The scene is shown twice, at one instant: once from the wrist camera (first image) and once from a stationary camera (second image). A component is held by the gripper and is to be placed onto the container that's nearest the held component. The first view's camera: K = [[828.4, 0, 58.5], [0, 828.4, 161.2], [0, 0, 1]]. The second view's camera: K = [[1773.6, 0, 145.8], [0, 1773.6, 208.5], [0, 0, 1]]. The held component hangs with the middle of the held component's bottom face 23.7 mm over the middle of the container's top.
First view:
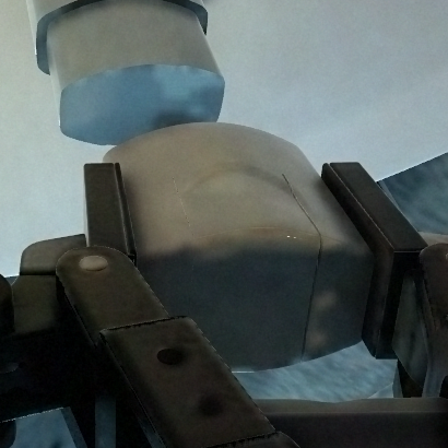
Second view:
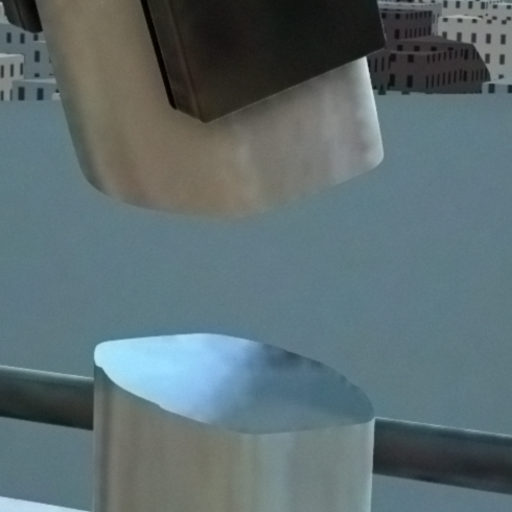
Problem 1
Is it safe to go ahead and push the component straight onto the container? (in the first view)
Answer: Not yet. Tilt the component's tail end 19° away from the camera, pivoting on its leading end. Move the component 7 mm left and 6 mm toward the camera. Then push it straight on.

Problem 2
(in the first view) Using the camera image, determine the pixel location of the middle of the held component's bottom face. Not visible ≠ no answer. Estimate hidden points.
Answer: (201, 184)

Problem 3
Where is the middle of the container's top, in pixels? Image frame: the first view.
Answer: (142, 107)

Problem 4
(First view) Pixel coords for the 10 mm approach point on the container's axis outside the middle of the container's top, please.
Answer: (150, 135)

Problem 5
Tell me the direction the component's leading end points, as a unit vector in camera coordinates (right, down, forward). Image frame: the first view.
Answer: [-0.03, -0.44, 0.90]

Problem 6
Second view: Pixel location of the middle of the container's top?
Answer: (226, 375)

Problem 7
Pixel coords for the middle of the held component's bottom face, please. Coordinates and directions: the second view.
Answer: (222, 148)

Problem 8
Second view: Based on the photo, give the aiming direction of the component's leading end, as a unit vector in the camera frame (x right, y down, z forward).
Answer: [0.23, 0.91, 0.36]

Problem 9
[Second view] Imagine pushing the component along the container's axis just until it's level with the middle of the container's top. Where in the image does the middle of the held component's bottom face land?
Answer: (217, 354)

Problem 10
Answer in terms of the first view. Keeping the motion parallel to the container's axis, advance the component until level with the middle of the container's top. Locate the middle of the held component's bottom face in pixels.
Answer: (177, 114)

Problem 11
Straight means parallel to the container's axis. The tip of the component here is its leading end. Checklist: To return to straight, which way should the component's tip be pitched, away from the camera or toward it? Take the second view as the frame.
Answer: The tip should be pitched 13° toward the camera.

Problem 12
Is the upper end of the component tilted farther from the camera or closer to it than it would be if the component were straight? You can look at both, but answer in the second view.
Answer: closer
